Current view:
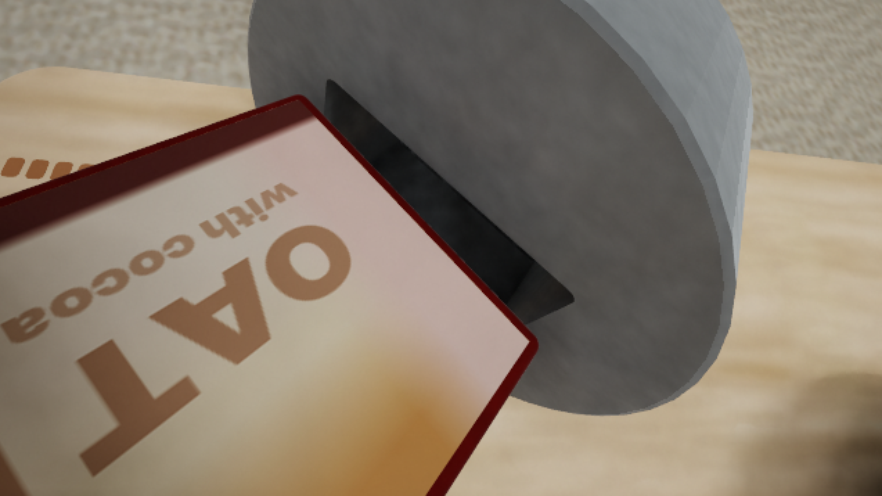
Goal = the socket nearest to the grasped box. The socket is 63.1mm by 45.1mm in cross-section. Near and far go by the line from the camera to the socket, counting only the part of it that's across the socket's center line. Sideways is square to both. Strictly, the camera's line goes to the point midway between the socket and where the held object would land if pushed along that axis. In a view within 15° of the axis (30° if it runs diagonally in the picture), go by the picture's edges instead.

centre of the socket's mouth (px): (414, 234)
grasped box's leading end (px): (390, 252)
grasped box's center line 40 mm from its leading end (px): (188, 414)
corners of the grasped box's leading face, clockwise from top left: (302, 87), (547, 342), (454, 373), (303, 203)
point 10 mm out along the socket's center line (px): (384, 262)
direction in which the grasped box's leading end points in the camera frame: [0.63, -0.49, 0.60]
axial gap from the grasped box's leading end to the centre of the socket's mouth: 8.5 mm
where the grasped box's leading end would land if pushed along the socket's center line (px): (415, 229)
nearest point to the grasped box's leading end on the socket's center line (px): (389, 257)
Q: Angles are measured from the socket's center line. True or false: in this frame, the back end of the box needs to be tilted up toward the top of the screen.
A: False
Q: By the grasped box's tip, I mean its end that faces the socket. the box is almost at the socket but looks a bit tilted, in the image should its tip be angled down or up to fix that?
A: its tip should be angled up.
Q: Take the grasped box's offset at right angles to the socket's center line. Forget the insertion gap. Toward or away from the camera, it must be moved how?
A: Away from the camera
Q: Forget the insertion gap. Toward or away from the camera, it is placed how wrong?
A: Too much toward the camera
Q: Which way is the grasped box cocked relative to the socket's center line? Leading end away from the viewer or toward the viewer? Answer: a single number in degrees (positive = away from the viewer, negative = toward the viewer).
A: -2
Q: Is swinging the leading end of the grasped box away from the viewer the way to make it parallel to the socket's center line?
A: yes
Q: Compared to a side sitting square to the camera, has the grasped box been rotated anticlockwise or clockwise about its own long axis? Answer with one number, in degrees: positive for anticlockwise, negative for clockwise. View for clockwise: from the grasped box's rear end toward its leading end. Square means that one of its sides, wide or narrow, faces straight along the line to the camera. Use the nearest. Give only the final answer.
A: 11
